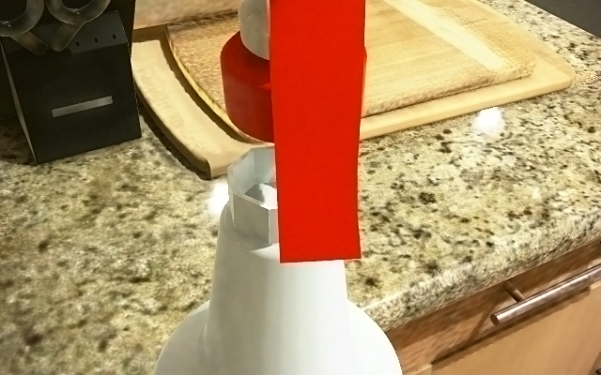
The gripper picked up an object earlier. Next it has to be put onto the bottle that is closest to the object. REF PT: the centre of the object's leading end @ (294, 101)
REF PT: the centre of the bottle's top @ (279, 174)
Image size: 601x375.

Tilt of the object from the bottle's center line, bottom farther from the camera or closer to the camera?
farther

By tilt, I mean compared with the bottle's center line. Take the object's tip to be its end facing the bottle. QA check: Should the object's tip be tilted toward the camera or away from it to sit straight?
The tip should be tilted 4° toward the camera.

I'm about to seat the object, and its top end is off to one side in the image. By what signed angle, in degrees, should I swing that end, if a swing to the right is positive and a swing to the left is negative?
2°

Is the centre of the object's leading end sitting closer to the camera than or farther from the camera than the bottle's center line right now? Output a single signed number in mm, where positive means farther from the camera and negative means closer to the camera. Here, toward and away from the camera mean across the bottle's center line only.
3.2

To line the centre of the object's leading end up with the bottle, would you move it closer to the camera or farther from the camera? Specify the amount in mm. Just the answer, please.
closer, 3.2 mm
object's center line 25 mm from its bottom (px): (292, 4)
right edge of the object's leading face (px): (363, 100)
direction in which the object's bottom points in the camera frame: [0.01, 0.73, 0.68]
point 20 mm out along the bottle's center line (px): (280, 107)
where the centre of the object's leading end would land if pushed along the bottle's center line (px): (293, 167)
